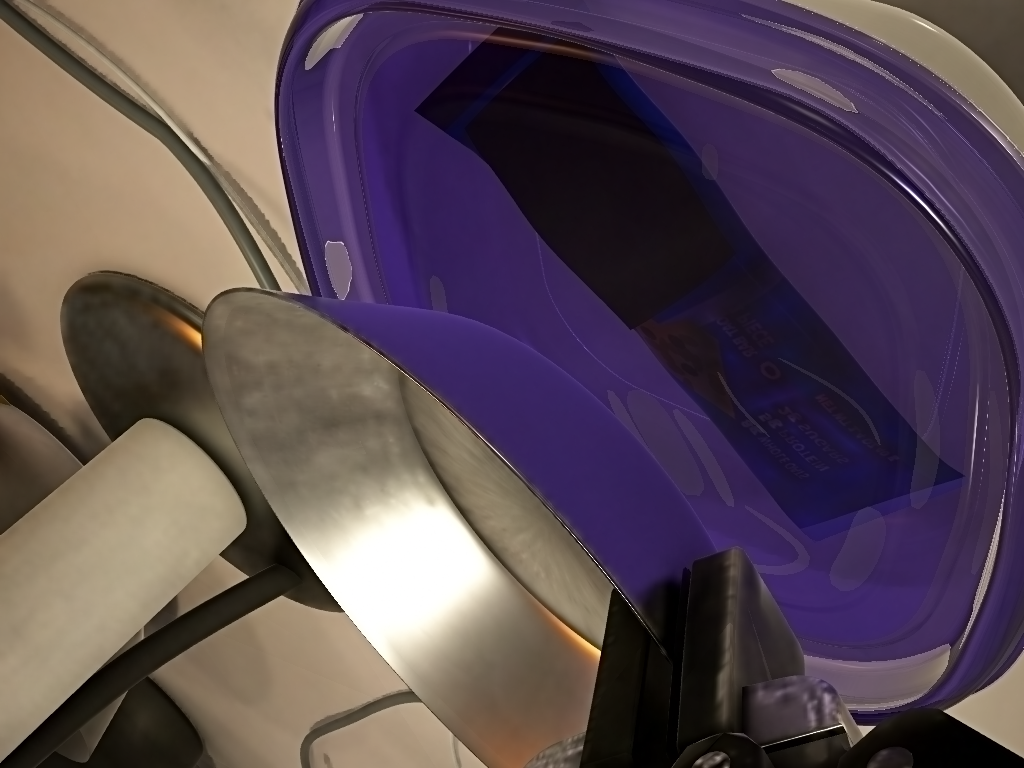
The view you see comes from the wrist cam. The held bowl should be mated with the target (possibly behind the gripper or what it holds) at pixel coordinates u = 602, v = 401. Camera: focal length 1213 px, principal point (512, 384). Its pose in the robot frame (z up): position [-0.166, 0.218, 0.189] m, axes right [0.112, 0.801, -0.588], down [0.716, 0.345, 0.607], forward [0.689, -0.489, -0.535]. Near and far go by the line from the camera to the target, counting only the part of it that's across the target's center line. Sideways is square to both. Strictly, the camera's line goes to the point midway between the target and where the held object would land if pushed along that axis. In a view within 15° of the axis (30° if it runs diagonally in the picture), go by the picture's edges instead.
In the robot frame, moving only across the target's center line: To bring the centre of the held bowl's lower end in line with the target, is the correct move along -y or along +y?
-y
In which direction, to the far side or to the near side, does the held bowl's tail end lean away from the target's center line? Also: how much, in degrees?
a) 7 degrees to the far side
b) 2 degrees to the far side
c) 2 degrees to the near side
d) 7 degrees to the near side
a
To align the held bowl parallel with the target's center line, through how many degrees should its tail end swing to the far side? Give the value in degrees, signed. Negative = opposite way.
-7
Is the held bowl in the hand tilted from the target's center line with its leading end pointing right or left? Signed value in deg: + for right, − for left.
6
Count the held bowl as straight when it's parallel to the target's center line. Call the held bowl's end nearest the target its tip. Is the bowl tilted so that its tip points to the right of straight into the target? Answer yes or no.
yes
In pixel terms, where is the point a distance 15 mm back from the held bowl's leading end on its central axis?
(501, 559)
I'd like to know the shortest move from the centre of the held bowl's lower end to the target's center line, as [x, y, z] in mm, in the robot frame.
[-1.5, -7.2, 0.0]
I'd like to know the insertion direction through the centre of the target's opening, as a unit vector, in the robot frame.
[0.00, 0.00, -1.00]
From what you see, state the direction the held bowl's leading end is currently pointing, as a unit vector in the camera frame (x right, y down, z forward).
[0.70, -0.58, 0.42]
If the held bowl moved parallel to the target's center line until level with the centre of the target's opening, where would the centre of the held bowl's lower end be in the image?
(633, 419)
